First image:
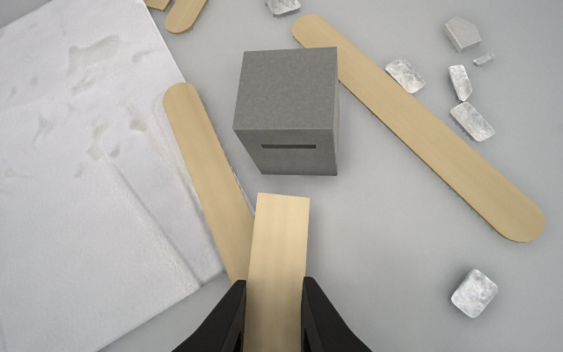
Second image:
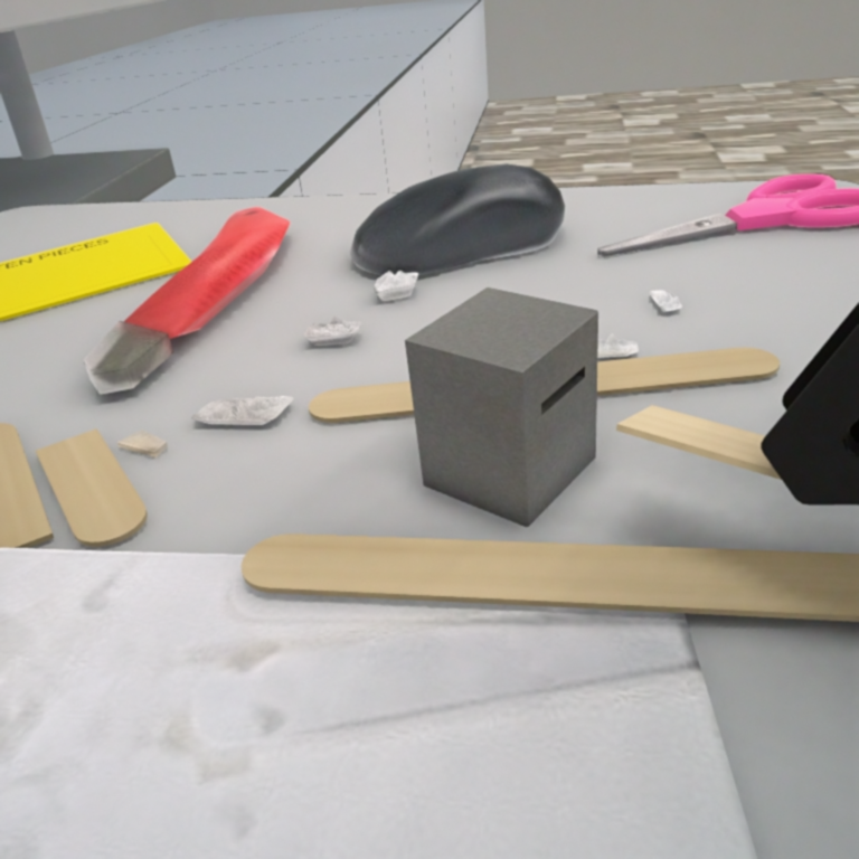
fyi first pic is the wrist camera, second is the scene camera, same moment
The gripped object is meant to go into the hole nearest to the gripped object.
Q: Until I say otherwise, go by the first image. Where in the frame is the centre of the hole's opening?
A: x=288, y=146

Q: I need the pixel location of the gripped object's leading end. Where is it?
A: x=283, y=195

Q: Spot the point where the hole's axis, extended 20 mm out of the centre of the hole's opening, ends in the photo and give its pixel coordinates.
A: x=284, y=197

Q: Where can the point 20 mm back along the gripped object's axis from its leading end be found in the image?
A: x=278, y=251

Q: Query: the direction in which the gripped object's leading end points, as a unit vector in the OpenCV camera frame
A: [0.08, -0.94, 0.34]

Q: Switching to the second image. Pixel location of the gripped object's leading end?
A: x=634, y=417

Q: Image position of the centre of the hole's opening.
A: x=563, y=389

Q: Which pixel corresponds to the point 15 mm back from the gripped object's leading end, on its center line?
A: x=698, y=435

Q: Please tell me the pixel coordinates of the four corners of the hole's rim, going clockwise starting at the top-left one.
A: x=541, y=403, x=585, y=365, x=585, y=377, x=541, y=415

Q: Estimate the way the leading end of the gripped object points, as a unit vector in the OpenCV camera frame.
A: [-0.78, -0.27, 0.56]

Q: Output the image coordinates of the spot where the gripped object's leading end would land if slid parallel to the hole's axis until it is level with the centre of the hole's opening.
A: x=562, y=396

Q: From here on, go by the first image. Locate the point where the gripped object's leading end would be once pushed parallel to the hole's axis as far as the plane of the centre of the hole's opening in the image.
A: x=287, y=148

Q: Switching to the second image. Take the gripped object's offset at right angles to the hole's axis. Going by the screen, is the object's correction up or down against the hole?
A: The correction is up on the screen.

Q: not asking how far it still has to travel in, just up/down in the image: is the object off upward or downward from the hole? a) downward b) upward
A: a

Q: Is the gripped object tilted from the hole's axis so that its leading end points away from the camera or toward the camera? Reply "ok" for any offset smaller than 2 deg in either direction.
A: ok

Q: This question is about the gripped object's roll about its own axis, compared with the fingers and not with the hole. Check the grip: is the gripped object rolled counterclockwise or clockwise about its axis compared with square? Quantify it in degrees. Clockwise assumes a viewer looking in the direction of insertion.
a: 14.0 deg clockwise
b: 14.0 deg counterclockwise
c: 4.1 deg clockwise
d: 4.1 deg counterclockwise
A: c

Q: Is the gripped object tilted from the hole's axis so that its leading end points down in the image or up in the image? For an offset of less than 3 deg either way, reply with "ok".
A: ok

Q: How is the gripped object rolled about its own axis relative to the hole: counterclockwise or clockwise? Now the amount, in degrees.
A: 15.4 deg clockwise

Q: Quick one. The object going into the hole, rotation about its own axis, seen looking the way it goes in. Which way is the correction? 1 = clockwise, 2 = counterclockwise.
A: 2
